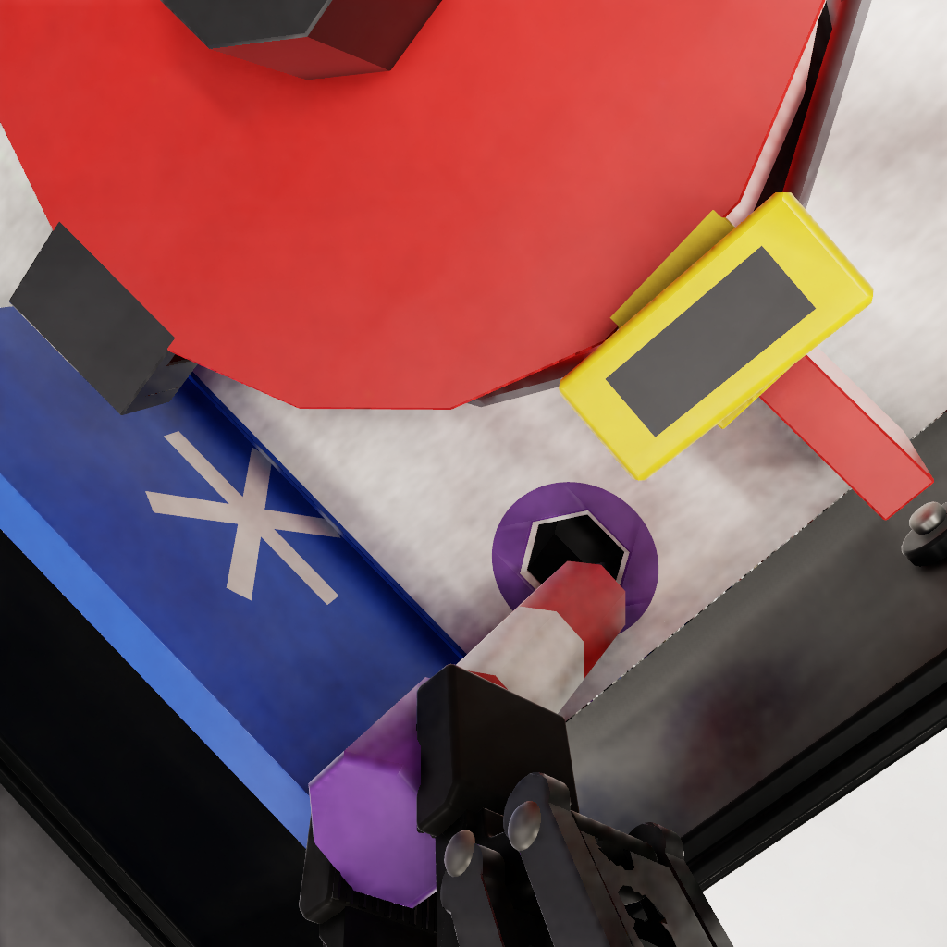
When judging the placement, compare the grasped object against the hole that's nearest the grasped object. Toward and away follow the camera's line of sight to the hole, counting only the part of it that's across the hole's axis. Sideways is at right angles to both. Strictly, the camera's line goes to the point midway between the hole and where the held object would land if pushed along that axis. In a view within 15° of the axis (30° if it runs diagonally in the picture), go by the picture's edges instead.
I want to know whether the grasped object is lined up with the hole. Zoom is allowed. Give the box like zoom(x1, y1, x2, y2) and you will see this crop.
zoom(440, 400, 740, 700)
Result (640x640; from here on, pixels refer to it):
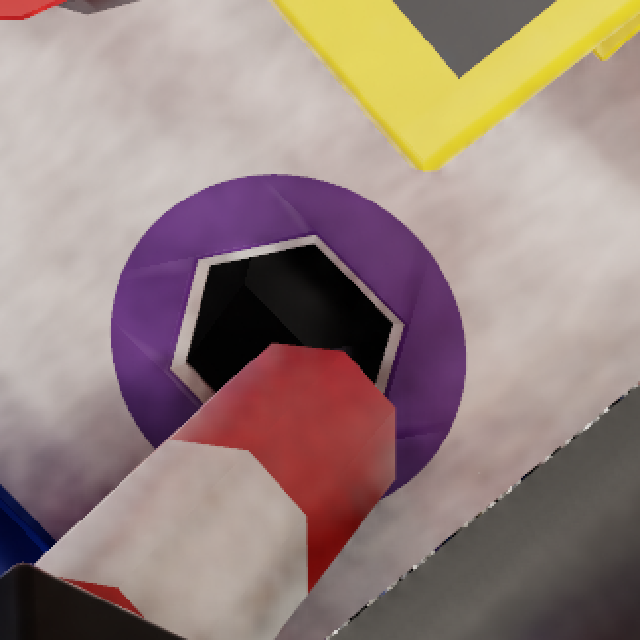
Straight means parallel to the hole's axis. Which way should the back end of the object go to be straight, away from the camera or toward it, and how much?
Toward the camera, 4 degrees.
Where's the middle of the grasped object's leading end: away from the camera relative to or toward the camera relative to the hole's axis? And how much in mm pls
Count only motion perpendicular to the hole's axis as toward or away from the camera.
Away, 1 mm
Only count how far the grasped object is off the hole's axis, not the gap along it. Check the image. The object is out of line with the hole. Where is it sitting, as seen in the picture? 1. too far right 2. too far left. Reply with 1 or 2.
1
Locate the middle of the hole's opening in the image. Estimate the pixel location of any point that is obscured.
(283, 349)
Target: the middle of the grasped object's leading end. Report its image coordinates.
(341, 395)
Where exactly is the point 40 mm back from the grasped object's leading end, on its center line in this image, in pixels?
(170, 583)
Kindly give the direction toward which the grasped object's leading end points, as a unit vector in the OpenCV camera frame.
[0.43, -0.24, 0.87]
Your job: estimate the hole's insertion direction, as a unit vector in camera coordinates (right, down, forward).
[0.30, -0.24, 0.93]
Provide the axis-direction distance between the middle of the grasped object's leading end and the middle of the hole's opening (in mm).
1 mm
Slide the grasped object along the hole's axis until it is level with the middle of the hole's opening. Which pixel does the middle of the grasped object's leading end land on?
(343, 391)
